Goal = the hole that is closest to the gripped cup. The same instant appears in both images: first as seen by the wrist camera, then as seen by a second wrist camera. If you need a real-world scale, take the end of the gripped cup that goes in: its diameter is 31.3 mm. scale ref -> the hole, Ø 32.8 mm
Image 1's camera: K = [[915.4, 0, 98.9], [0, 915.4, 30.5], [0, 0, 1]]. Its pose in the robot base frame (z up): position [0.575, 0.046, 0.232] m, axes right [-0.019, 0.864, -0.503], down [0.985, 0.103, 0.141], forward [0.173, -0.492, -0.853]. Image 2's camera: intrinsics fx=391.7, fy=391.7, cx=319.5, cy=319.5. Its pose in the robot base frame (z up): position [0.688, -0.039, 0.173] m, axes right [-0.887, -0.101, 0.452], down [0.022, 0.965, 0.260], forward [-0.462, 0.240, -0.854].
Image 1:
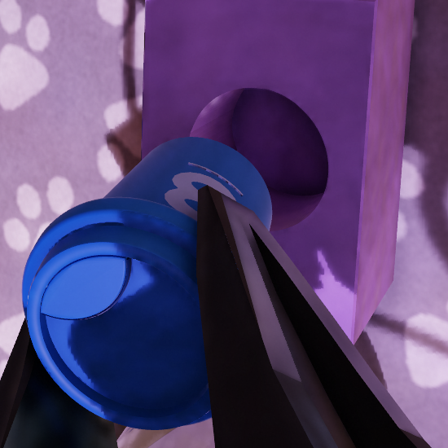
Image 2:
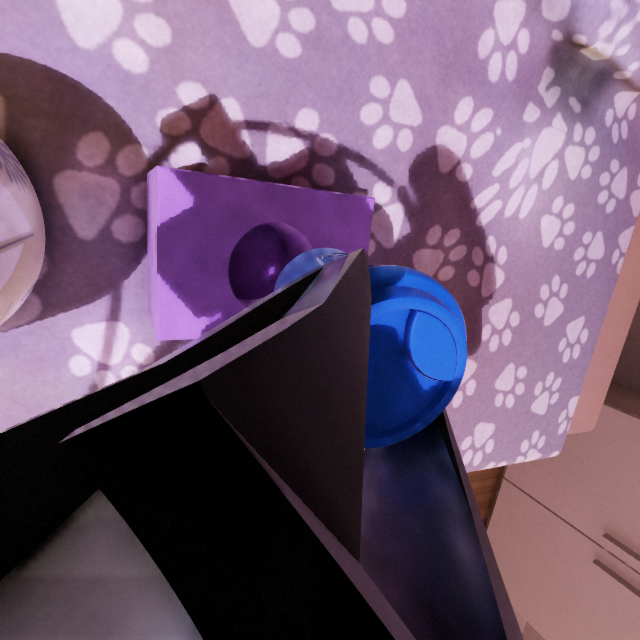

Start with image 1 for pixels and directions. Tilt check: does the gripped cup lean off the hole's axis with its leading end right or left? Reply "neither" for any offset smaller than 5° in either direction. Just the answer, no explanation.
left
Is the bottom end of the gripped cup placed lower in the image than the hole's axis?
no
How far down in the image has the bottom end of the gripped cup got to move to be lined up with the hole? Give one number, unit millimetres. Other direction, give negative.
+1.2
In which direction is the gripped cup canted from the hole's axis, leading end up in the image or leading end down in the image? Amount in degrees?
8.8° up
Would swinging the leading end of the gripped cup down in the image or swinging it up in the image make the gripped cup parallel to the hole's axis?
down
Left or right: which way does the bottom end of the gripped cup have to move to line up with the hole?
left
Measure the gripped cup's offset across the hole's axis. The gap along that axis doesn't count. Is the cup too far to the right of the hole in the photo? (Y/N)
Y
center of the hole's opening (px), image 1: (255, 159)
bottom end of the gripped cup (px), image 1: (202, 199)
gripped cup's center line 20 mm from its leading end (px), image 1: (172, 253)
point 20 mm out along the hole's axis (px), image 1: (220, 185)
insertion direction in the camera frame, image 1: [0.50, -0.14, 0.85]
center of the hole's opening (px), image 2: (274, 270)
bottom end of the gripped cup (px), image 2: (319, 293)
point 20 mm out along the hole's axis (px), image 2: (298, 280)
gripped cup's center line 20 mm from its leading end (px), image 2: (344, 323)
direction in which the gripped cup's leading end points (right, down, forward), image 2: [-0.29, -0.41, 0.87]
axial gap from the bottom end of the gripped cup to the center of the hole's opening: 32.5 mm
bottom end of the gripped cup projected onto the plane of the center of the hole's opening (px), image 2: (277, 275)
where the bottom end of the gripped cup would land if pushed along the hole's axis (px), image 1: (262, 155)
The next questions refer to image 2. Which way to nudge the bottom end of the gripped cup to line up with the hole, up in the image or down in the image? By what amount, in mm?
1.1 mm up
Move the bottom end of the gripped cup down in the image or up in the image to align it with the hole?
up
